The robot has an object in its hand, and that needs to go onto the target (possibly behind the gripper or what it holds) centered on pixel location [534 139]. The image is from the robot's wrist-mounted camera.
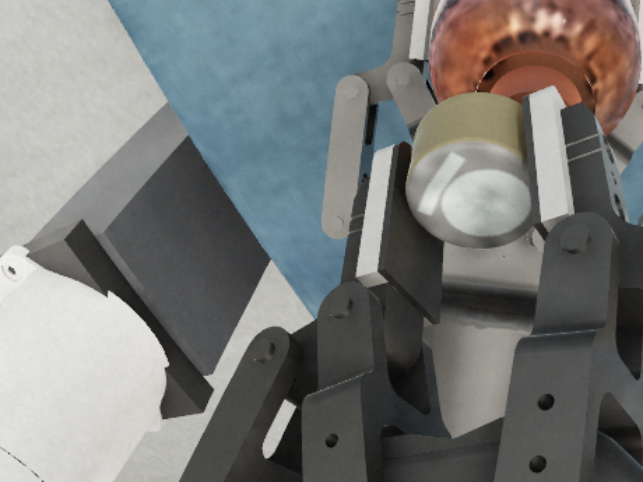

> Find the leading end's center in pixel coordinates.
x=482, y=150
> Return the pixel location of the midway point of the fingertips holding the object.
x=481, y=164
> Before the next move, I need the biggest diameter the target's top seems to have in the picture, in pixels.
104 px
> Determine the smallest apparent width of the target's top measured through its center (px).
92 px
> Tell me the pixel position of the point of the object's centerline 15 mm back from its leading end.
x=475, y=191
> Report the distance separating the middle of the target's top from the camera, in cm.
17.0 cm
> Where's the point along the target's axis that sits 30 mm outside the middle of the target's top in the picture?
x=532, y=207
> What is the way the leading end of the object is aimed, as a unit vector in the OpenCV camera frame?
[0.10, -0.58, 0.81]
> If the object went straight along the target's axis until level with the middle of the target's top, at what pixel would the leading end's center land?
x=485, y=128
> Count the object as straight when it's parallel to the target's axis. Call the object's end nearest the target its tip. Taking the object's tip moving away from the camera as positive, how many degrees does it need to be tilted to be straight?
6.8°
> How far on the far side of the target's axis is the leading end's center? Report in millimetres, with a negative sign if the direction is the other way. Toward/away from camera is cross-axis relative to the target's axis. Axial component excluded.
-1.7
